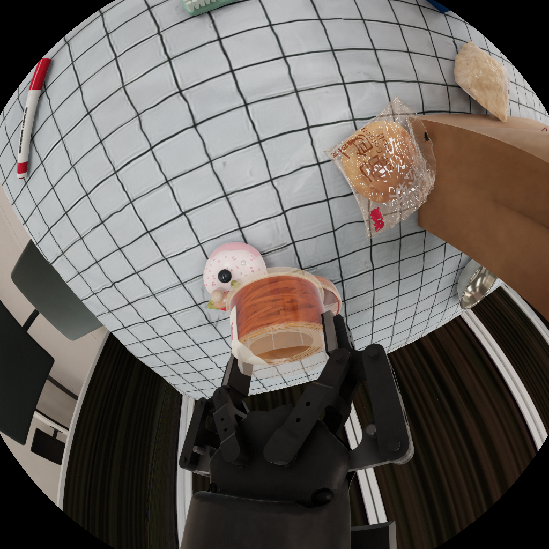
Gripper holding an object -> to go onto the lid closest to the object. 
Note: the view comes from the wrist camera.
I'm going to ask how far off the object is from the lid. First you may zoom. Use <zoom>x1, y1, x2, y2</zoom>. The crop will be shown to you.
<zoom>140, 160, 380, 400</zoom>
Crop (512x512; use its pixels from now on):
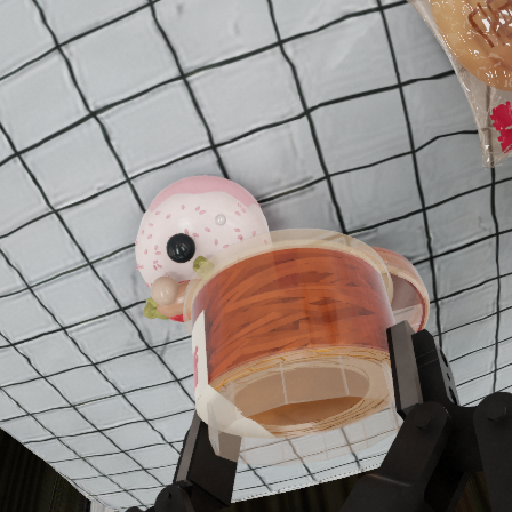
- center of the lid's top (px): [357, 328]
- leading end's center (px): [287, 299]
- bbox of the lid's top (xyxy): [280, 267, 429, 376]
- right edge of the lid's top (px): [430, 307]
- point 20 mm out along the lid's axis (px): [367, 359]
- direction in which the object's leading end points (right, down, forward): [-0.13, -0.73, 0.67]
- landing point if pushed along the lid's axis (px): [284, 282]

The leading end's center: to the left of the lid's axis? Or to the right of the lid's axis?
left

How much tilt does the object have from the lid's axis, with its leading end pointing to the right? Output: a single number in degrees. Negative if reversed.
+1.7

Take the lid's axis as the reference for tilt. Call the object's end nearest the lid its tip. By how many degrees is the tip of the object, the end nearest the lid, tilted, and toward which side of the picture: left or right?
1.7° to the right

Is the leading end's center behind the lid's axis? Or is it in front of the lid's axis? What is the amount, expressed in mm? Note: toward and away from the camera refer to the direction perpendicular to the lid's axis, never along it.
40 mm in front

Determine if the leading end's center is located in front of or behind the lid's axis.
in front

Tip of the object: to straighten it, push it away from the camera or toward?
Away

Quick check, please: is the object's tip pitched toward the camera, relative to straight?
Yes
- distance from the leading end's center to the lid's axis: 48 mm
